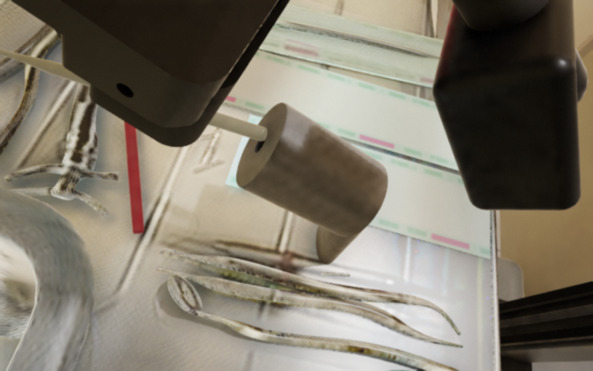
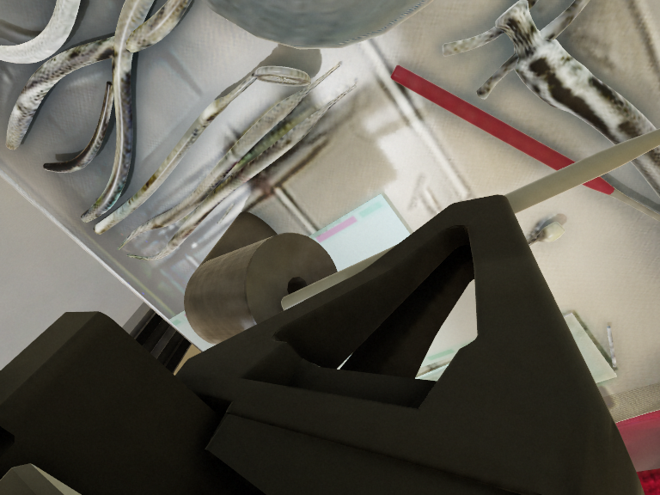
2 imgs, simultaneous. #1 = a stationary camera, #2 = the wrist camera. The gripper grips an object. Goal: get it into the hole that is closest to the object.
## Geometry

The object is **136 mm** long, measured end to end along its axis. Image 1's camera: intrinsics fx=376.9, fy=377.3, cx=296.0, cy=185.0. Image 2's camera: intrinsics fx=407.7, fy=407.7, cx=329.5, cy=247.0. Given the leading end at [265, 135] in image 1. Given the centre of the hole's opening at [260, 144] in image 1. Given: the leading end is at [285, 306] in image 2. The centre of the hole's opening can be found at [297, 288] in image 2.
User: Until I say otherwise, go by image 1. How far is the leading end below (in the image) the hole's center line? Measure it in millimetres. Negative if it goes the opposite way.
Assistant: -3.8
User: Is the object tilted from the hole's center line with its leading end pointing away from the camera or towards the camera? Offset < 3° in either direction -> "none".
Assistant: towards
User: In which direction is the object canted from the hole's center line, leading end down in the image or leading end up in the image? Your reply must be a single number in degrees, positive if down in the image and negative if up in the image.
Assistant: -11
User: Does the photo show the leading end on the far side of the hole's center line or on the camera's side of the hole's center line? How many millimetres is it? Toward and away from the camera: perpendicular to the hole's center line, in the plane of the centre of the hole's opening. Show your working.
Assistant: Image 1: leading end at [265, 135], hole at [260, 144]
Image 2: leading end at [285, 306], hole at [297, 288]
Let g be the gap along the axis, d the offset away from image 1's camera, and s the offset downward in image 1
s ≈ -3.8 mm
In image 1 it looks 0.0 mm out along the axis: 0.96 g + 0.29 d = 0.0
In image 2 it looks -4.4 mm out along the axis: 0.57 g + 0.82 d - 0.07 s = -4.4
Solving: g = 2.2 mm, d = -7.2 mm
Answer: camera's side, 7.2 mm
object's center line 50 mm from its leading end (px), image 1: [143, 96]
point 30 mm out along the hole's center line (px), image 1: [187, 103]
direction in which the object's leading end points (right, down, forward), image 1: [0.94, 0.31, -0.15]
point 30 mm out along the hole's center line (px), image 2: [363, 277]
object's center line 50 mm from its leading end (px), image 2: [443, 234]
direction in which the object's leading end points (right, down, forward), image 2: [-0.86, 0.42, 0.28]
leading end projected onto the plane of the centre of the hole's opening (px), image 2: [281, 306]
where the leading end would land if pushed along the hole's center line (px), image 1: [270, 137]
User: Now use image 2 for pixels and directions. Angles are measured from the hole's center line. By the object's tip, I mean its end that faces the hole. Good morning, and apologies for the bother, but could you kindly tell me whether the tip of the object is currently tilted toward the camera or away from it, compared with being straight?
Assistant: Toward
